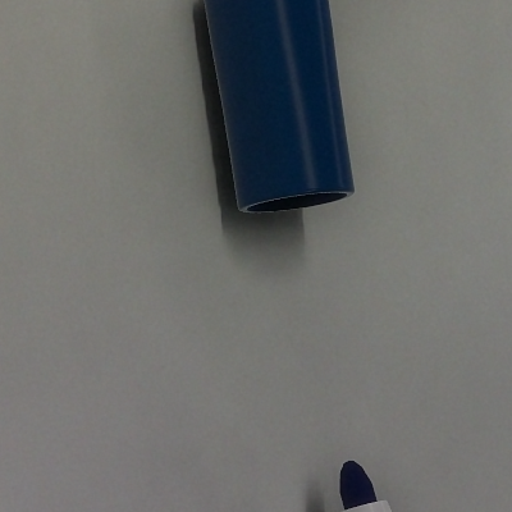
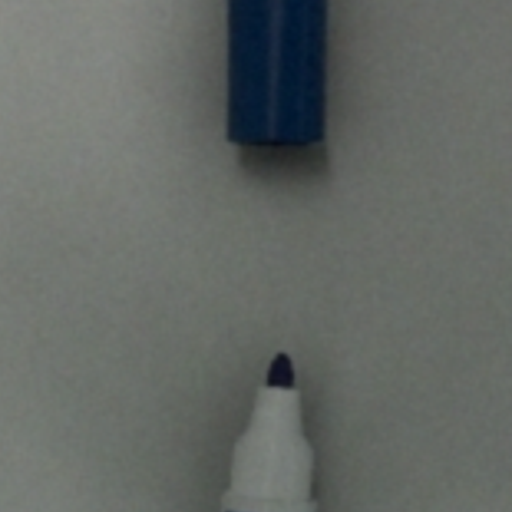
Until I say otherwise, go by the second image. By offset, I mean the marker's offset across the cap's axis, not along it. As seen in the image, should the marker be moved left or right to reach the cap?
Left

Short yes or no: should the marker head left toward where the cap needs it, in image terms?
Yes

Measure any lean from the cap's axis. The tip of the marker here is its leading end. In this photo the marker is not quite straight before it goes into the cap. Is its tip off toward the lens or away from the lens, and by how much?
Away from the lens, 14°

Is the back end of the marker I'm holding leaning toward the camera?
Yes.

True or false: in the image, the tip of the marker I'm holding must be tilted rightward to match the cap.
False

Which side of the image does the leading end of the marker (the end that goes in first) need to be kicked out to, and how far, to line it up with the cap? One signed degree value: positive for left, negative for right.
4°
